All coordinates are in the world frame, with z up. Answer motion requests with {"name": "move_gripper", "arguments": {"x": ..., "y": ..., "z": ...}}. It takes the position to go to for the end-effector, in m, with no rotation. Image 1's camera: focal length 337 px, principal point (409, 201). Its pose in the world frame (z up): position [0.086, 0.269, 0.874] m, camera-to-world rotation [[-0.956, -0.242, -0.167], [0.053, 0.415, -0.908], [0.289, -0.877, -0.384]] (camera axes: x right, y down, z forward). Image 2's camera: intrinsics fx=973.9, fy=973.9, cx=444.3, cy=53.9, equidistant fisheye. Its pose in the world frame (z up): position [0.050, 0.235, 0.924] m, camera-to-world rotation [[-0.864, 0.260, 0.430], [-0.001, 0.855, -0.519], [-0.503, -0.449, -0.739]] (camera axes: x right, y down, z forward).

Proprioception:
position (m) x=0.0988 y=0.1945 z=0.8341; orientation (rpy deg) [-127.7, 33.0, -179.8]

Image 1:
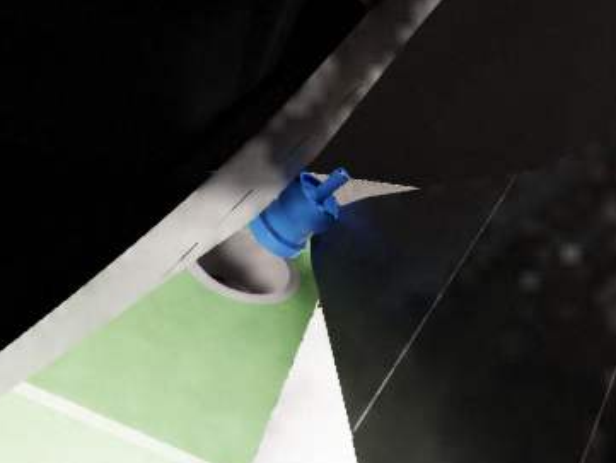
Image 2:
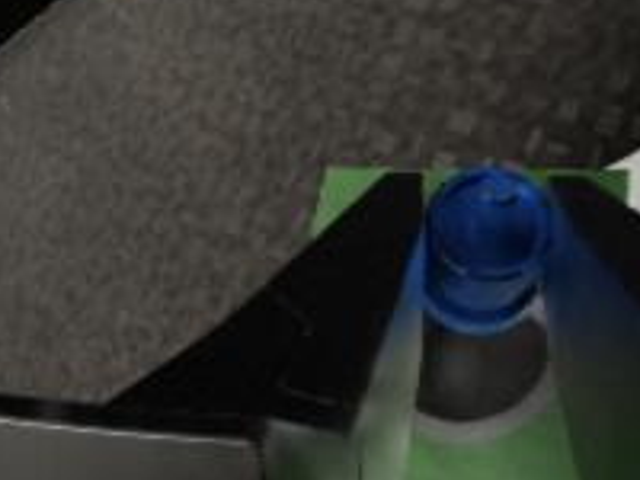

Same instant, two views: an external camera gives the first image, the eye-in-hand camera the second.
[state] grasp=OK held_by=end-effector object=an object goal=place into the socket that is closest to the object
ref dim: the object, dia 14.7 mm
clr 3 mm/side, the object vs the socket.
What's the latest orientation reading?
[-127.7, 33.0, -179.8]
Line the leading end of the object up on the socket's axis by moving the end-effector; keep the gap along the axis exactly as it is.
{"name": "move_gripper", "arguments": {"x": 0.1006, "y": 0.2002, "z": 0.8354}}
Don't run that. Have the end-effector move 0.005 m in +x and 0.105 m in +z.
{"name": "move_gripper", "arguments": {"x": 0.1038, "y": 0.1945, "z": 0.9391}}
